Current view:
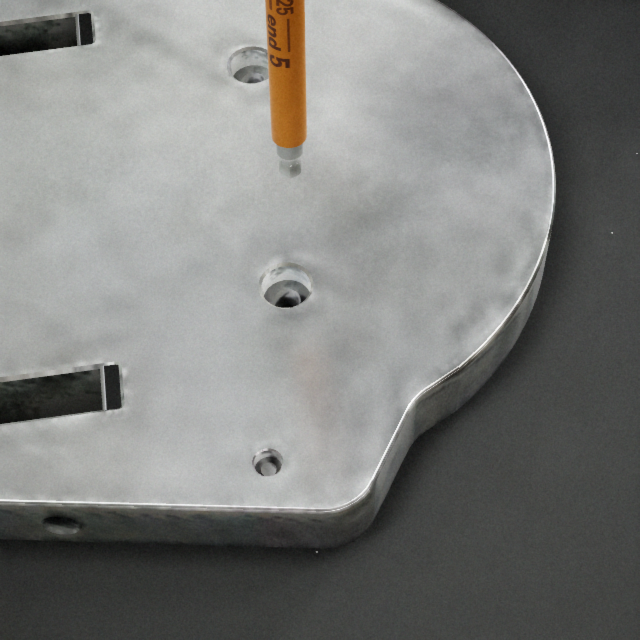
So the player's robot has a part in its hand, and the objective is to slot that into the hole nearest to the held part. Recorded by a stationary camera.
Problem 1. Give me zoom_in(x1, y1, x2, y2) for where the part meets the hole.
zoom_in(160, 30, 490, 360)
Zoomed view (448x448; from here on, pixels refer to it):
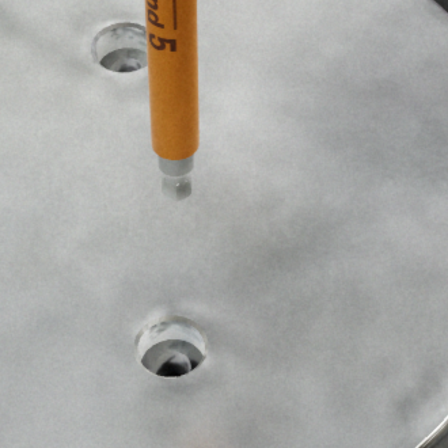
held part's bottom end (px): [176, 192]
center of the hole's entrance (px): [170, 346]
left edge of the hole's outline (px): [136, 349]
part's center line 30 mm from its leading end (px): [173, 56]
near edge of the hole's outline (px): [173, 375]
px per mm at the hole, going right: 5.7
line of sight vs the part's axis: 43°
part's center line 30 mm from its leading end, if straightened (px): [167, 69]
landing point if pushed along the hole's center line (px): [185, 300]
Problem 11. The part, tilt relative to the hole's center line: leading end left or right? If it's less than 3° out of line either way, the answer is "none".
none
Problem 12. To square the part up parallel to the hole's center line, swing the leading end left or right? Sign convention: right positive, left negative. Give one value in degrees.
2
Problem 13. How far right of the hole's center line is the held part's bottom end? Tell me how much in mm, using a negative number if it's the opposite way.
3.2
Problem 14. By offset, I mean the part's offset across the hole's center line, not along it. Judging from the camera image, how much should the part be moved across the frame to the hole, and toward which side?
3.2 mm toward the left
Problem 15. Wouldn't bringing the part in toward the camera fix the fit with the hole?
Yes
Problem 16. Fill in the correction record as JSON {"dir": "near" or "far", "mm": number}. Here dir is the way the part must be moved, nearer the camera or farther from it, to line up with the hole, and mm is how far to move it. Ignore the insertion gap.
{"dir": "near", "mm": 9.4}
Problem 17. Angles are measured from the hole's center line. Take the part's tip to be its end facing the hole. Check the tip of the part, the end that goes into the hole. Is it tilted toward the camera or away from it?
Toward the camera
